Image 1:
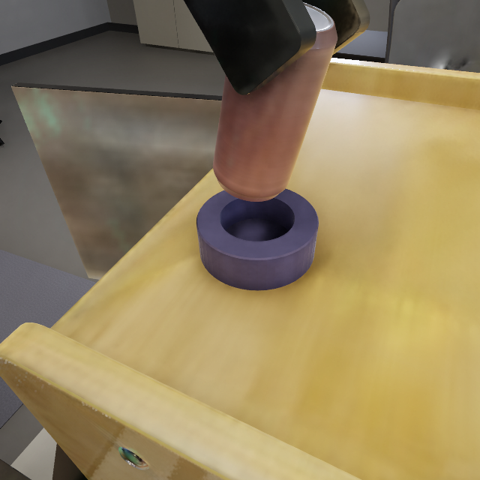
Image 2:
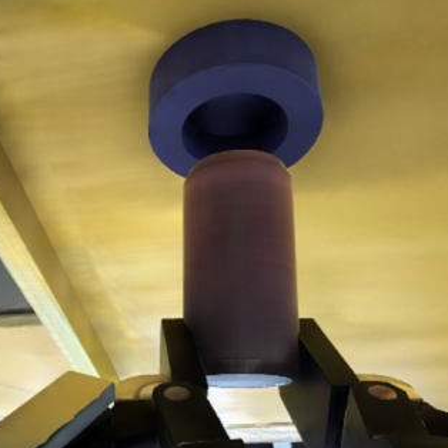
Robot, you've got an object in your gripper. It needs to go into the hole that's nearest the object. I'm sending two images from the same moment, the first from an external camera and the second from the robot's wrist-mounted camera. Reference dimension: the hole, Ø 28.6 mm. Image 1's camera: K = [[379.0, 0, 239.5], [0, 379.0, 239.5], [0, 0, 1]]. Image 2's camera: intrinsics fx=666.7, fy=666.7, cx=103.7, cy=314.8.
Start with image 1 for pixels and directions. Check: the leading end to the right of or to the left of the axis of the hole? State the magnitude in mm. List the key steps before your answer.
Leading end at [249, 179], hole at [257, 216]
Gap along the axis ≈ 15.9 mm
Pushed straight in, it lands at [250, 214]
Its miss has a component of 7.1 px to the left
Scale that way ≈ 2.61 px/mm
Offset = 7.1 / 2.61 = 2.7 mm
Final answer: left, 2.7 mm
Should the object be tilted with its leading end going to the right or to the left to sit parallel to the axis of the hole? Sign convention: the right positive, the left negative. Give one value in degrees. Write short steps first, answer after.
Leading end at [249, 179]
30 mm back along its center line: [268, 101]
If it were straight, that would be at [249, 94]
The difference has a component of 18.8 px to the right
At about 3.32 px/mm, that's 18.8 / 3.32 = 5.7 mm
Its tail end leans asin(5.7 / 30) = 11° that way, so its leading end points to the left
Final answer: 11
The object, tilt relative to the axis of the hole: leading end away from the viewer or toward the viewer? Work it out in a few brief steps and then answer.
If it were straight, the object would be seen about 58° from end-on
It's seen about 52° from end-on
Its tail end leans 58 - 52 = 6° toward the viewer, so its leading end points away from the viewer
Final answer: away
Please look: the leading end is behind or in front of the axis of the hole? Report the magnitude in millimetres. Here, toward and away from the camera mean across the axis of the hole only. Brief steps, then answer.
Image 1: leading end at [249, 179], hole at [257, 216]
Image 2: leading end at [236, 171], hole at [234, 132]
Let g be the gap along the axis, d the offset away from image 1's camera, and s the offset to the right in image 1
s ≈ -2.7 mm
In image 1 it looks 13.4 mm out along the axis: 0.79 g + 0.61 d + 0.01 s = 13.4
In image 2 it looks 0.1 mm across the axis (right is positive): 0.91 d + 0.41 s = 0.1
Solving: g = 16.0 mm, d = 1.3 mm
Final answer: behind, 1.3 mm
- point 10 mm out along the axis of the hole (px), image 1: [257, 194]
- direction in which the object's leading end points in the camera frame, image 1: [-0.16, 0.65, 0.74]
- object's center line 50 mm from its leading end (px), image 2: [241, 364]
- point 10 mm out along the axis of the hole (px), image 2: [235, 161]
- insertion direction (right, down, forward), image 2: [0.04, -0.89, 0.45]
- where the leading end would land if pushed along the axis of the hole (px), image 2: [233, 124]
